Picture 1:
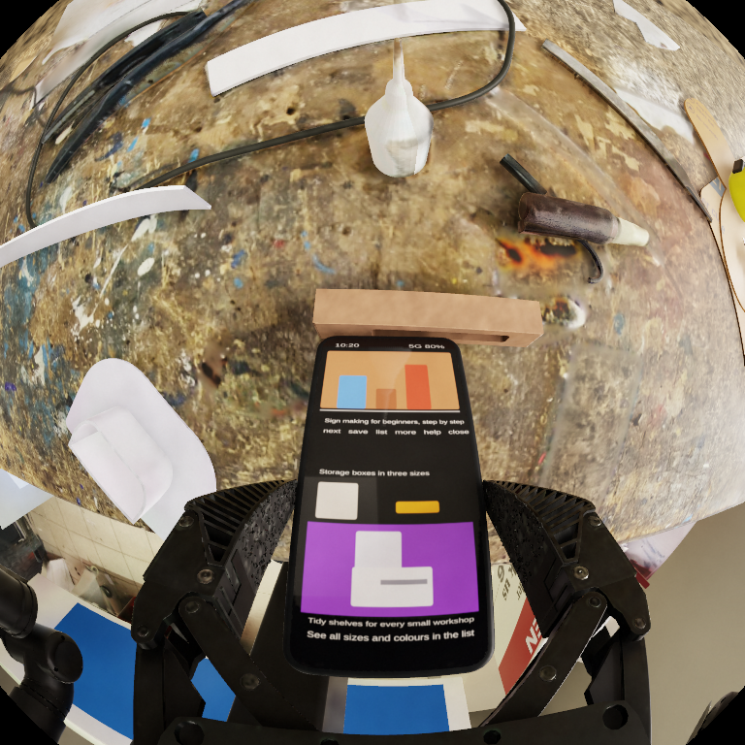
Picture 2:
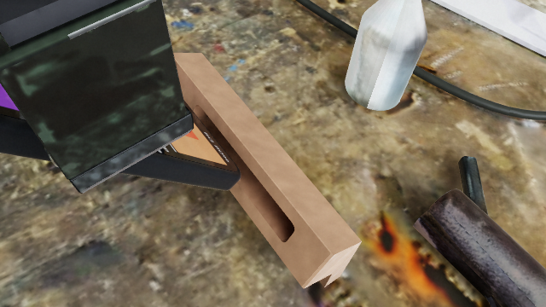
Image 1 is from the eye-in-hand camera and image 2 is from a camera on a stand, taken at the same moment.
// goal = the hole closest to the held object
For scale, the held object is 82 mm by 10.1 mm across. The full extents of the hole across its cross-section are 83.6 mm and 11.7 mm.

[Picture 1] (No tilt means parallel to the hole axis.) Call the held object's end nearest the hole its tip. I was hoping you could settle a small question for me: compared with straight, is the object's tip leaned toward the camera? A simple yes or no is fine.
No
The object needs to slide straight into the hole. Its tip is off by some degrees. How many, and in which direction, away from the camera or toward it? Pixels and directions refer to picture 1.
24 degrees, away from the camera.
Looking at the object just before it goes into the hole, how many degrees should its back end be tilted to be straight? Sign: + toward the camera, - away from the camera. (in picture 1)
-24°
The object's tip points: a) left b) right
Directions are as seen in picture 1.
a
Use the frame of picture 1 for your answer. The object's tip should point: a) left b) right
b
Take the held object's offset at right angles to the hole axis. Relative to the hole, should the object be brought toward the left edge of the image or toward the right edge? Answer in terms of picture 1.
It should be brought toward the right edge.
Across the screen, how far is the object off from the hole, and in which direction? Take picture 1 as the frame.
31 mm to the left
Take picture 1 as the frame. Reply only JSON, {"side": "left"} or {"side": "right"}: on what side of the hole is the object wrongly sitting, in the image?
{"side": "left"}
